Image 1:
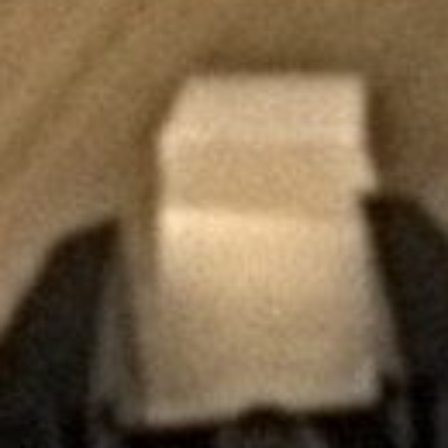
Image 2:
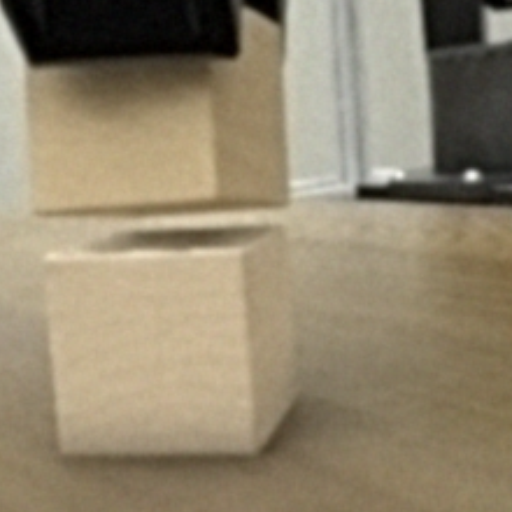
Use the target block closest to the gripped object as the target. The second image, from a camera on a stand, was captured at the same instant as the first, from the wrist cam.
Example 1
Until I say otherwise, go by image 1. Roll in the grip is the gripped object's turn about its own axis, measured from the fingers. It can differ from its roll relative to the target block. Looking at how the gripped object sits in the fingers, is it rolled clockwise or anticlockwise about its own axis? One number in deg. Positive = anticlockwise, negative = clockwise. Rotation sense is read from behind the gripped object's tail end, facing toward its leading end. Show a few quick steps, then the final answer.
Across its leading end, its midline runs from (159, 226) to (353, 244)
Square in the fingers, that would run from (160, 245) to (354, 224)
So it's rolled about 12° clockwise
Answer: -12
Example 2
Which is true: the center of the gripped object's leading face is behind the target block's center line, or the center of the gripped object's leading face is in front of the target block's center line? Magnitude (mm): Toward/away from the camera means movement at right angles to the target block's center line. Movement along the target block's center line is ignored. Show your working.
Image 1: leading end at (257, 235), target block at (261, 225)
Image 2: leading end at (168, 211), target block at (172, 238)
Let g be the gap along the axis, d the offset away from image 1's camera, and s the offset to the right in image 1
s ≈ -0.3 mm
In image 1 it looks 1.4 mm out along the axis: 0.41 g + 0.91 d = 1.4
In image 2 it looks 3.9 mm out along the axis: 0.99 g - 0.06 d + 0.09 s = 3.9
Solving: g = 4.0 mm, d = -0.2 mm
Answer: In front, 0.2 mm
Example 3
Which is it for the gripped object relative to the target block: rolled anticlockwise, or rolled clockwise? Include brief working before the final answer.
Across its leading end, its midline runs from (159, 226) to (353, 244)
Matched to the target block, that would run from (159, 239) to (354, 230)
So it's rolled about 8° clockwise
Answer: Clockwise
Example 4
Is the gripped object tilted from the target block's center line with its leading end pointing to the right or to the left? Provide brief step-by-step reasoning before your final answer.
Leading end at (257, 235)
20 mm back along its center line: (261, 294)
If it were straight, that would be at (241, 296)
The difference has a component of 19.0 px to the right
At about 7.62 px/mm, that's 19.0 / 7.62 = 2.5 mm
Its tail end leans asin(2.5 / 20) = 7° that way, so its leading end points to the left
Answer: Left
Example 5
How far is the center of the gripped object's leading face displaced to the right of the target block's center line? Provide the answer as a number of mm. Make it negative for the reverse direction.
-0.3
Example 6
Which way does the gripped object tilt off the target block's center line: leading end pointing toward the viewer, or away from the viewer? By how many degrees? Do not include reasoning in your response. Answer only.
Away, 3 degrees
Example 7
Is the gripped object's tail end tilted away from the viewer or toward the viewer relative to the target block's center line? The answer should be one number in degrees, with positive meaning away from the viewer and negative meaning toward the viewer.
-3
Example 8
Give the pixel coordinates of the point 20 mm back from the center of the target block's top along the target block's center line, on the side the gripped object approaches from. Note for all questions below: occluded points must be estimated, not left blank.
(246, 285)
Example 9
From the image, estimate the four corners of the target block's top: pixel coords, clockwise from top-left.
(160, 135), (357, 135), (358, 313), (171, 311)
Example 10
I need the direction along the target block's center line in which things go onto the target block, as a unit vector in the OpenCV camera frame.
[0.13, -0.43, 0.89]
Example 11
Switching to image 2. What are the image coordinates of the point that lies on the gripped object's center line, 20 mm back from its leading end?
(161, 74)
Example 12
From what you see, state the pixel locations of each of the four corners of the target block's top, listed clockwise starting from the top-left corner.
(39, 256), (116, 230), (287, 223), (243, 248)
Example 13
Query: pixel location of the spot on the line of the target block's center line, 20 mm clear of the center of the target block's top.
(161, 100)
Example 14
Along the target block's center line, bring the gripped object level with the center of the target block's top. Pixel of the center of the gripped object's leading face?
(170, 238)
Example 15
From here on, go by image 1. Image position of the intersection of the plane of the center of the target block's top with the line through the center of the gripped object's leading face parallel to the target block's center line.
(259, 224)
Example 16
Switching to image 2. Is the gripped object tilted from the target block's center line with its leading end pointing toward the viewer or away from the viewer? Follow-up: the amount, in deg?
Toward, 7 degrees
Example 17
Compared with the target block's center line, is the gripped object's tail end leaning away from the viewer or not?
Yes
